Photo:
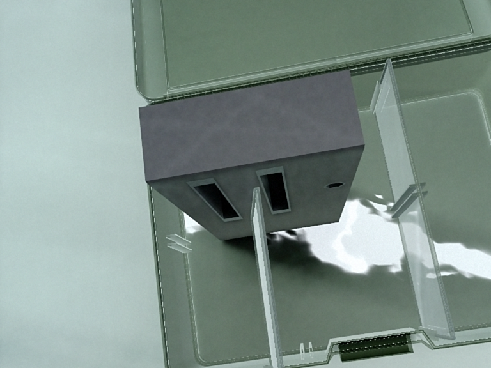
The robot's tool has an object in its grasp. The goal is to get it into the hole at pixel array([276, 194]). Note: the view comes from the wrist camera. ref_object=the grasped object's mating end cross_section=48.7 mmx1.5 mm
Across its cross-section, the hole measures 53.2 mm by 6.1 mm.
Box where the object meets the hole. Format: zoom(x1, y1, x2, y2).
zoom(100, 68, 400, 368)
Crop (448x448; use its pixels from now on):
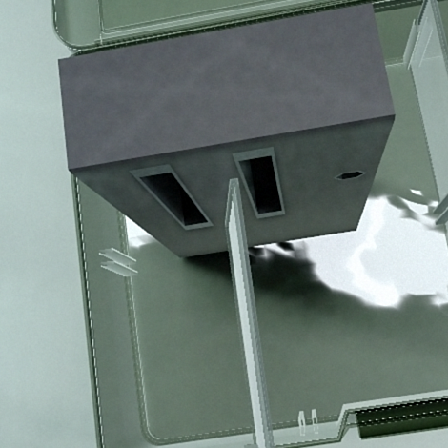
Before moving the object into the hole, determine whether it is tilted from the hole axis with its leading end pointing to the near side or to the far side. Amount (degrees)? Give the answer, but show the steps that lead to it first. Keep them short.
If it were straight, the object would be seen about 78° from end-on
It's seen about 79° from end-on
Its rear end leans 79 - 78 = 1° to the far side, so its leading end points to the near side
Final answer: Near side, 1 degree
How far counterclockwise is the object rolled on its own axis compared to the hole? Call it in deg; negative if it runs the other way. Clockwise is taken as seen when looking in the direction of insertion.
-7
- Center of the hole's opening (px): [263, 189]
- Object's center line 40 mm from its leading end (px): [255, 393]
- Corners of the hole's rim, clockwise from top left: [238, 161], [271, 155], [281, 210], [258, 214]
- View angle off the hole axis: 77 degrees
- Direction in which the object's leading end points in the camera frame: [-0.12, -0.96, 0.24]
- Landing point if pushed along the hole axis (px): [229, 194]
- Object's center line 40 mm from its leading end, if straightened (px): [258, 393]
